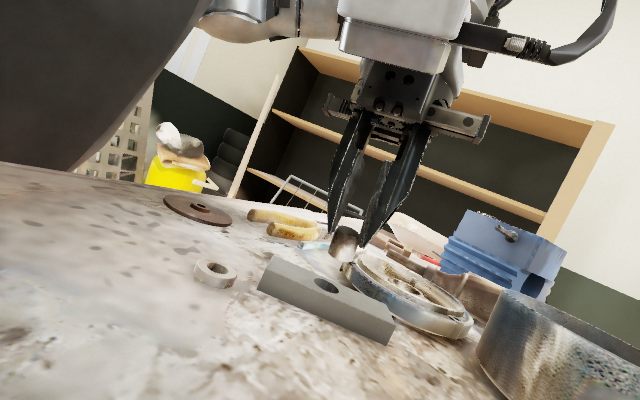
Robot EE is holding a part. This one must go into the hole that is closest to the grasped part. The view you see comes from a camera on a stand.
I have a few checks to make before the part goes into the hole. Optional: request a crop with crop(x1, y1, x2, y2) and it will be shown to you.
crop(290, 220, 390, 320)
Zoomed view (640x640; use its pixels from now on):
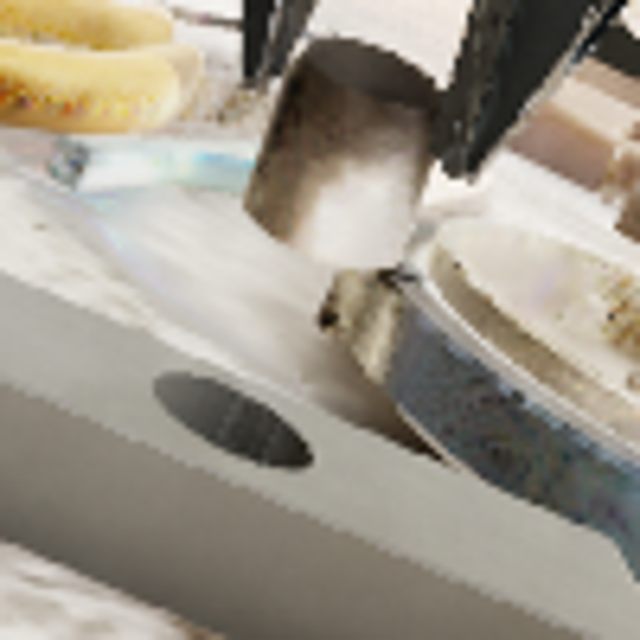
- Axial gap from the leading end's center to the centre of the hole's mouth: 0.021 m
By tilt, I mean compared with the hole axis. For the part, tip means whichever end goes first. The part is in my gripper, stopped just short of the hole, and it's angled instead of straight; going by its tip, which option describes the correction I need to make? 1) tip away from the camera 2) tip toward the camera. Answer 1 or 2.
2
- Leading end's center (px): (322, 224)
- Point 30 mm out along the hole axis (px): (361, 143)
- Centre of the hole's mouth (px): (232, 419)
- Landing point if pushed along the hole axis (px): (233, 416)
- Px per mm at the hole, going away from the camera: 3.3
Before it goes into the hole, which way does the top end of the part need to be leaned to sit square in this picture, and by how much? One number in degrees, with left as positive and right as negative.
-5°
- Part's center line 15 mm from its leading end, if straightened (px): (387, 85)
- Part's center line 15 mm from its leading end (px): (371, 85)
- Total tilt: 11 degrees
